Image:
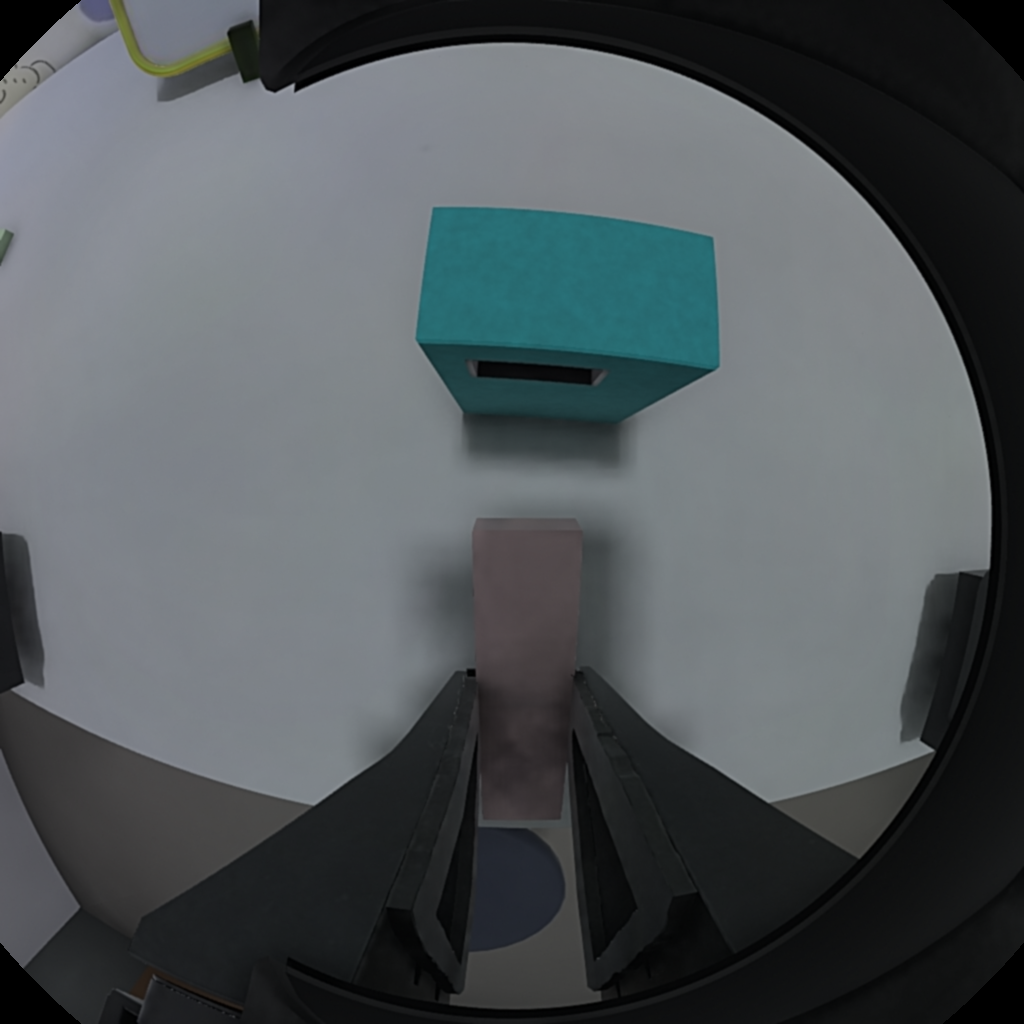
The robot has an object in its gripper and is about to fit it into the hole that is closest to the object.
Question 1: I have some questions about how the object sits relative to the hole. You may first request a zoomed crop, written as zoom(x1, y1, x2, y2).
zoom(380, 300, 980, 900)
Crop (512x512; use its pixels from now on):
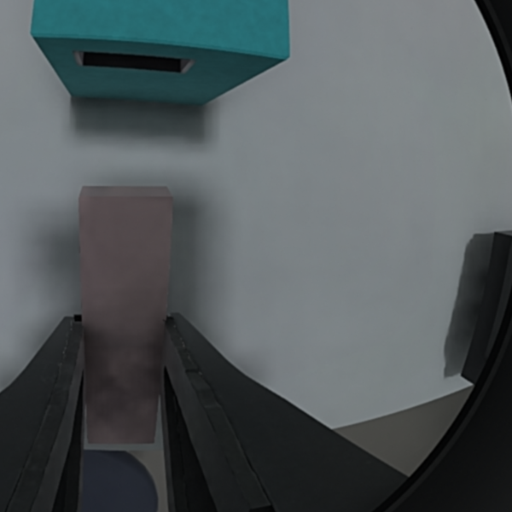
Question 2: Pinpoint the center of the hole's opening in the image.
(133, 62)
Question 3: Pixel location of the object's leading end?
(125, 190)
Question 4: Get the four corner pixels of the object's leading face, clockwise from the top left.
(82, 185), (167, 186), (173, 196), (78, 195)
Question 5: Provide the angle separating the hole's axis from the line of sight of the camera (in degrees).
76.1°
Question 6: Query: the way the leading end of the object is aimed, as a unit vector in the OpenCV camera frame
[0.00, -0.98, -0.22]
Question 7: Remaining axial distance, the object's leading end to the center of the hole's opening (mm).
28 mm
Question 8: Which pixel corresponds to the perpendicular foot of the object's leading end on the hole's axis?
(125, 191)
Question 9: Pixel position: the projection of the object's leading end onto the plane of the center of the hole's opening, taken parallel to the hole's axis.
(133, 62)
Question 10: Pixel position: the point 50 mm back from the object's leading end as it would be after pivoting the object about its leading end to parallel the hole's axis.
(110, 390)
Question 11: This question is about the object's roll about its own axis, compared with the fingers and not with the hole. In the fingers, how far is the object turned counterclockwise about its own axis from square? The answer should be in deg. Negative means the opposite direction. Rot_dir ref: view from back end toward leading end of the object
+0.7
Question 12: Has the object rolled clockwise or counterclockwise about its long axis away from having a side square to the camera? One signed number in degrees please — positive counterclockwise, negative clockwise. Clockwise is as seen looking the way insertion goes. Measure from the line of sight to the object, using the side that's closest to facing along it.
-1.6
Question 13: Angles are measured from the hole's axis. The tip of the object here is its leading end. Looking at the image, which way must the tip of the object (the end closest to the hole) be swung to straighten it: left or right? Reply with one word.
right
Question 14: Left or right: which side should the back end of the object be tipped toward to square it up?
Left
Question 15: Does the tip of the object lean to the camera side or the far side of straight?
It leans to the camera side, by 9.4°.
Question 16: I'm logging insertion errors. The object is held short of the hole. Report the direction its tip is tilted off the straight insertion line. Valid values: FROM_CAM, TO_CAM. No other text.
TO_CAM
